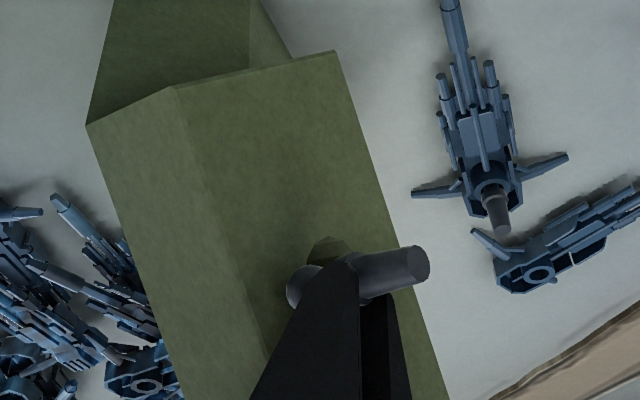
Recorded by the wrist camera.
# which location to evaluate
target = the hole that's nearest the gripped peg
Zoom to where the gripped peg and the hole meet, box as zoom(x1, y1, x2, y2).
zoom(150, 10, 540, 400)
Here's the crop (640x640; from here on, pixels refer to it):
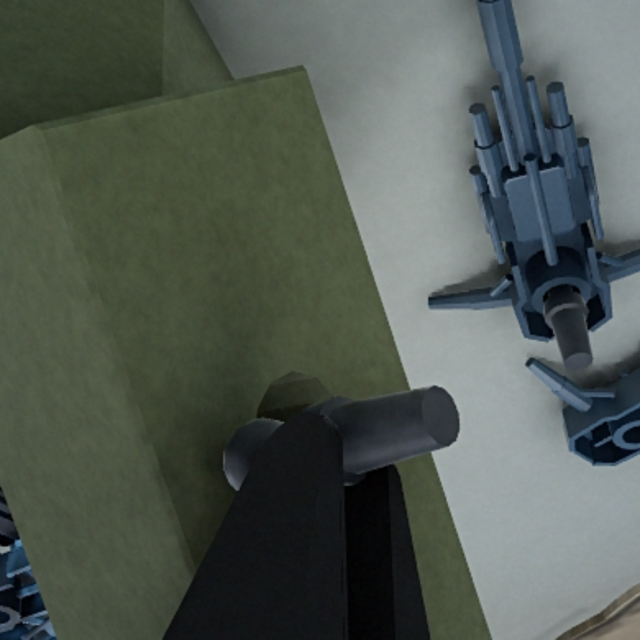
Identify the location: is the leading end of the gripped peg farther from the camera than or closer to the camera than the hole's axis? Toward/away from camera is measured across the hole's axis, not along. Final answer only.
closer
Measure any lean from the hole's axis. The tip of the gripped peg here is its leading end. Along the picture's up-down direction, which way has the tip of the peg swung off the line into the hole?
Downward
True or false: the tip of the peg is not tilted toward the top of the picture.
True
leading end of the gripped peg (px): (235, 467)
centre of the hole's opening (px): (302, 438)
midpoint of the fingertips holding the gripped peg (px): (336, 412)
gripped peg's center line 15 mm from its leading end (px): (362, 436)
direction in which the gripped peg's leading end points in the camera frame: [-0.71, 0.25, 0.66]
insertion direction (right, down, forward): [-0.72, 0.17, 0.67]
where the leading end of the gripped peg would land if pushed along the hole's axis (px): (213, 469)
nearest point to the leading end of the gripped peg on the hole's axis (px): (324, 435)
